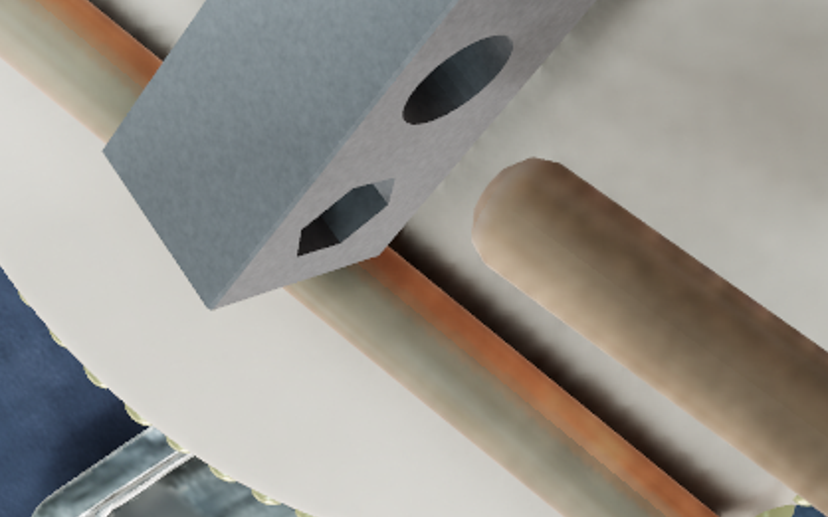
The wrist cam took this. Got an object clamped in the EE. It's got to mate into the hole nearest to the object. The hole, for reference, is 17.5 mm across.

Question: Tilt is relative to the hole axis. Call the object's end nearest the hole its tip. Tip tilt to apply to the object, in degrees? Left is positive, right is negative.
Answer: -15.9°
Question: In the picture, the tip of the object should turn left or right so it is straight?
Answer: right
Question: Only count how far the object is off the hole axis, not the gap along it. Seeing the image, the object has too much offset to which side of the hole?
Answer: The left
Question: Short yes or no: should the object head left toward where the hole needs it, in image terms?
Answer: No
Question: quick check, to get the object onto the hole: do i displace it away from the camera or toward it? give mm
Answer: away from the camera, 2 mm
